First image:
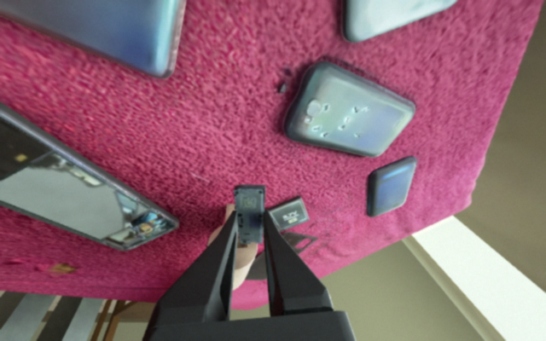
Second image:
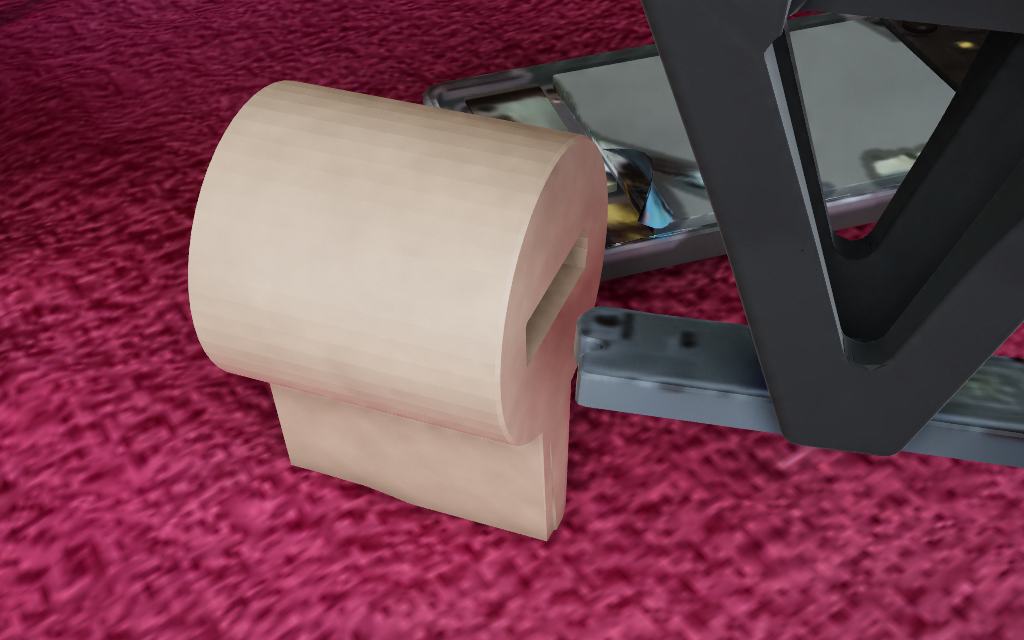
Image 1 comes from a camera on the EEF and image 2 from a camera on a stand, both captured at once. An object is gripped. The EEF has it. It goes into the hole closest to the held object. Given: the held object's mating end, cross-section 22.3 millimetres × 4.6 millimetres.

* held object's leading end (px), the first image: [251, 242]
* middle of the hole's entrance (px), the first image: [233, 244]
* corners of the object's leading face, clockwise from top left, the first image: [241, 239], [261, 240], [261, 244], [240, 244]
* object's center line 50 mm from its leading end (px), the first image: [249, 203]
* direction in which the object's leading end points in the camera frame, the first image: [-0.05, 0.82, 0.58]
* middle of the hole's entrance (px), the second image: [558, 292]
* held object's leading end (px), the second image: [572, 350]
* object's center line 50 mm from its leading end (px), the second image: [952, 399]
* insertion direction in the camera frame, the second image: [-0.93, -0.21, 0.30]
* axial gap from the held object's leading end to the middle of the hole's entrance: 7.4 mm
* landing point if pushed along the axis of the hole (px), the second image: [520, 338]
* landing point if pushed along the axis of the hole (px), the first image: [249, 246]
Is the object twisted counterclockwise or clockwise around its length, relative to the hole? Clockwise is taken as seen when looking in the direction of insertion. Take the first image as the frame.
clockwise
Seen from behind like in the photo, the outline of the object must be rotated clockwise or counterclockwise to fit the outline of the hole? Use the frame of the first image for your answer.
counterclockwise
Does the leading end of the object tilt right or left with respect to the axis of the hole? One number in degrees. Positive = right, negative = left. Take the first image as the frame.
14
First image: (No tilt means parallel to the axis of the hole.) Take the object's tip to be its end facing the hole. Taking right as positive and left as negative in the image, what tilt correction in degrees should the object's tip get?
-14°
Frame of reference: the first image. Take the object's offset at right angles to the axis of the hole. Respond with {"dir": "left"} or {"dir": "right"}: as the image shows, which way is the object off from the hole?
{"dir": "right"}
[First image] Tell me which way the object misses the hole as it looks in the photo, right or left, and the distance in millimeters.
Right, 14.6 millimeters
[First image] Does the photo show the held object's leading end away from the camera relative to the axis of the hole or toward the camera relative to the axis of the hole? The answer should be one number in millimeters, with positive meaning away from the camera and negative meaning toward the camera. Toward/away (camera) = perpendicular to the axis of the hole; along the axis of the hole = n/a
3.1
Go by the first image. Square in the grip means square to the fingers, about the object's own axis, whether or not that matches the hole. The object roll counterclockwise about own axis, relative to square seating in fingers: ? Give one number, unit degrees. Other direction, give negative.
-5
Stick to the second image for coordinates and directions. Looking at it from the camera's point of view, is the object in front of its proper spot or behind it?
front
